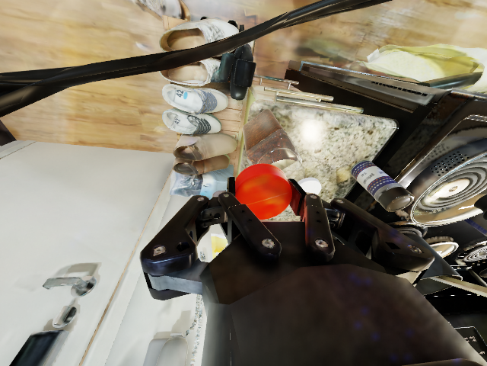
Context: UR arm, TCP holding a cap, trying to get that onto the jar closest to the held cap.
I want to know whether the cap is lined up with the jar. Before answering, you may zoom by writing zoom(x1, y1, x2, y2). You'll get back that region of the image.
zoom(180, 110, 360, 290)
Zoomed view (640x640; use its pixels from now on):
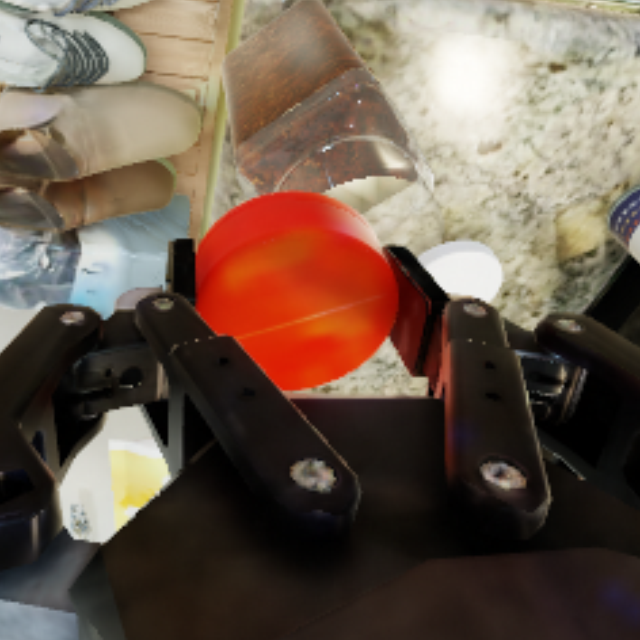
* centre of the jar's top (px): (362,245)
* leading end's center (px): (285,273)
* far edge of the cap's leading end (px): (310,339)
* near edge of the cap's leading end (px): (255,194)
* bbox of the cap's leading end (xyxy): [191, 189, 379, 343]
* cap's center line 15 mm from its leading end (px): (293,304)
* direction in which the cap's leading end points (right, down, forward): [-0.05, -0.54, 0.84]
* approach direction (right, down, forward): [-0.07, -0.64, 0.76]
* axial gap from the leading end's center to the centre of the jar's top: 8.8 mm
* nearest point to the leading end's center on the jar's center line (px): (370,264)
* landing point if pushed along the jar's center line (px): (281,254)
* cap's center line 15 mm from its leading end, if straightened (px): (294,309)

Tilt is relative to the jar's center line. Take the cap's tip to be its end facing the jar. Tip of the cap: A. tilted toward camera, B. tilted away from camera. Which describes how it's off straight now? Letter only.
B

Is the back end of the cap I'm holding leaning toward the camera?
Yes.
